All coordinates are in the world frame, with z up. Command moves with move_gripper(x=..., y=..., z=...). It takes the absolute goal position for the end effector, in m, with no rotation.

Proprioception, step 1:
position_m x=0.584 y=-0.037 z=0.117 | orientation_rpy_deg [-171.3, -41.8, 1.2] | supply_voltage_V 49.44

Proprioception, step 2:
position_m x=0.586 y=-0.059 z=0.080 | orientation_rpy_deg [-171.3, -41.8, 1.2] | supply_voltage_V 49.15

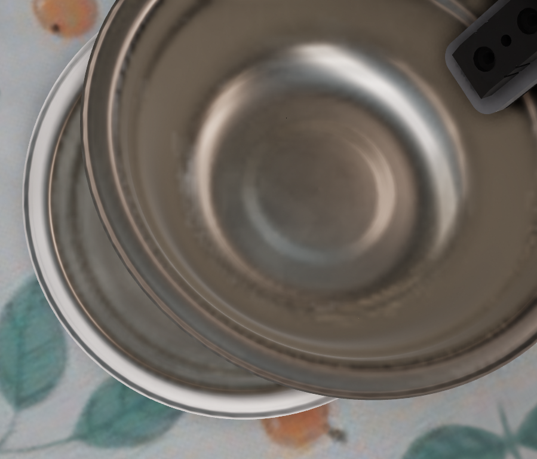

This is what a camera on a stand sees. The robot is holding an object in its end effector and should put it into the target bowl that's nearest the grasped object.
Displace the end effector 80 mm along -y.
move_gripper(x=0.586, y=-0.139, z=0.080)

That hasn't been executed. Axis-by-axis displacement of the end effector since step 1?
x=0.002 y=-0.022 z=-0.037

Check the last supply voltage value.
49.15 V

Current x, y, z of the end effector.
x=0.586 y=-0.059 z=0.080
